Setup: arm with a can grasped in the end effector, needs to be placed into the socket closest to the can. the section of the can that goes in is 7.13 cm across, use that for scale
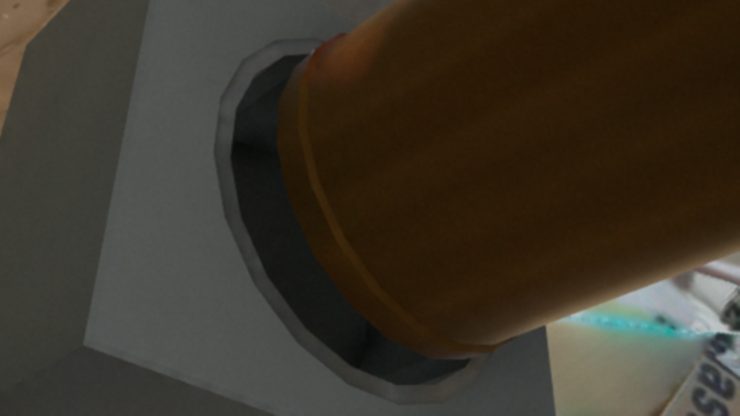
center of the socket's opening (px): (374, 209)
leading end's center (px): (401, 198)
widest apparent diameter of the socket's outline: 360 px
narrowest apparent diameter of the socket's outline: 216 px
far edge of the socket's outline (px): (457, 164)
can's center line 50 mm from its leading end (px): (610, 86)
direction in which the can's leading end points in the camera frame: [-0.68, 0.41, 0.61]
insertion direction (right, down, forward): [-0.66, 0.41, 0.62]
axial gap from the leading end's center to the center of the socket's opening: 1.5 mm
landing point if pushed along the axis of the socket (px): (395, 200)
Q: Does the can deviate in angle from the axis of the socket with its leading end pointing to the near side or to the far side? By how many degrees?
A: near side, 1°
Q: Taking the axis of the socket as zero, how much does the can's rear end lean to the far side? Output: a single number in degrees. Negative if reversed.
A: 1
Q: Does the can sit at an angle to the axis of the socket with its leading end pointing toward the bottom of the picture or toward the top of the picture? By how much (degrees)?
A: 0°
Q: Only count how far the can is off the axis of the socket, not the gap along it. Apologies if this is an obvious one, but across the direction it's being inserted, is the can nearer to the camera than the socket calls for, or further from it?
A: further
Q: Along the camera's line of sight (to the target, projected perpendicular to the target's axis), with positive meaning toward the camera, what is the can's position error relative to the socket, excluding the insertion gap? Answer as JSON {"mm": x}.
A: {"mm": -8.0}
